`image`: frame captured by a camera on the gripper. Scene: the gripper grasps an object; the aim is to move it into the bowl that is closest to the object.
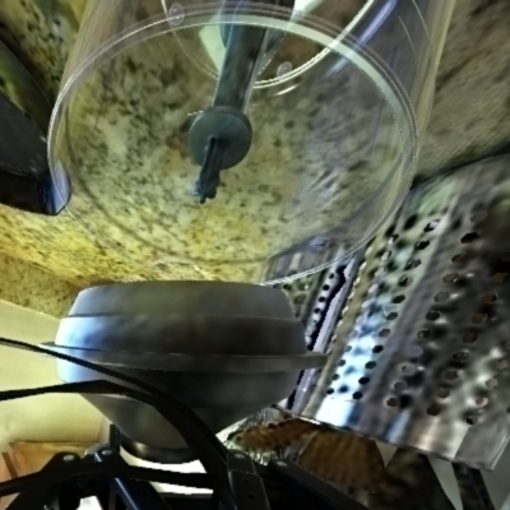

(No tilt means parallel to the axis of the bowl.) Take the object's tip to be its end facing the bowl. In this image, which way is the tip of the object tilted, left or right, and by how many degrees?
Left, 12 degrees

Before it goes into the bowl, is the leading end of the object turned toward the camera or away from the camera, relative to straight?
toward

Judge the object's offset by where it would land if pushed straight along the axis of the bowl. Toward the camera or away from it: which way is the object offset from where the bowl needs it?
Away

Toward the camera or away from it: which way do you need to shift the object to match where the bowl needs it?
Toward
